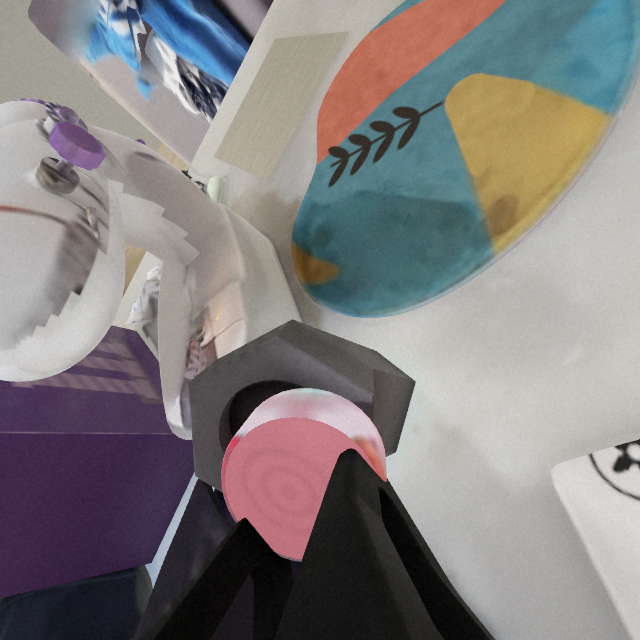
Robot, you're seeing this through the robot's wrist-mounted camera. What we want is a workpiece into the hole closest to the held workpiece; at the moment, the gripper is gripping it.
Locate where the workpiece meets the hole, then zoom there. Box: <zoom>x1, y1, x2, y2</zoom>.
<zoom>150, 240, 500, 590</zoom>
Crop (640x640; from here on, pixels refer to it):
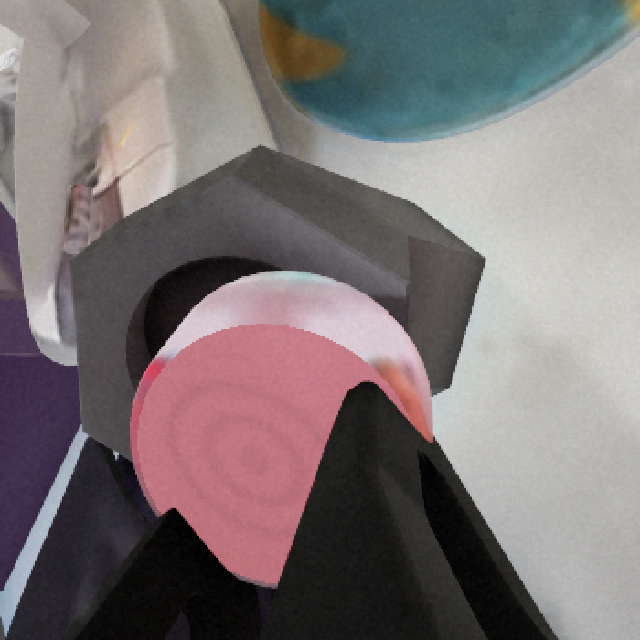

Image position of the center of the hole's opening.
(234, 363)

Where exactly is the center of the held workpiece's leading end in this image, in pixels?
(295, 393)

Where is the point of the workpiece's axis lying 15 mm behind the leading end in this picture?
(278, 446)

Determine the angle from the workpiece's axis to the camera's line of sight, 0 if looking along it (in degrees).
32°

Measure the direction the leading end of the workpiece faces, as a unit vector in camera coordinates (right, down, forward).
[0.15, -0.18, 0.97]

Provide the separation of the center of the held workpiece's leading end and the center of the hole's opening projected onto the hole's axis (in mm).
19 mm

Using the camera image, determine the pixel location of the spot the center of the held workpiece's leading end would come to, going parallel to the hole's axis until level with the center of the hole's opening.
(309, 338)

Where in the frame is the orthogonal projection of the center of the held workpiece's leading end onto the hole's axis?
(209, 420)

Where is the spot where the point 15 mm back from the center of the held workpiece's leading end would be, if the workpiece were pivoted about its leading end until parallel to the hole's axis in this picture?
(280, 450)

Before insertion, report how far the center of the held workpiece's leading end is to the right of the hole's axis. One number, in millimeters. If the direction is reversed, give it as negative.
13

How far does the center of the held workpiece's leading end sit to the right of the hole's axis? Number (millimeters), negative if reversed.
13

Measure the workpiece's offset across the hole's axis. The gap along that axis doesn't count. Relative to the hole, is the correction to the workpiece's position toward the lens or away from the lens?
Away from the lens

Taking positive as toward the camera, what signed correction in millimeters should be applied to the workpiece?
-11 mm

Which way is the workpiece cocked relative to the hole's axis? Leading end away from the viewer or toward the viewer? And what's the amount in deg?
Away, 2°

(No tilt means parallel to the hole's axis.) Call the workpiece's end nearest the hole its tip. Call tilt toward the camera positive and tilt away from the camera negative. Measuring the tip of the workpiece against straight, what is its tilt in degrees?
-2°

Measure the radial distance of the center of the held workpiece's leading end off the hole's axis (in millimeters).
17 mm

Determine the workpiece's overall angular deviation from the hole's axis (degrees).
3°
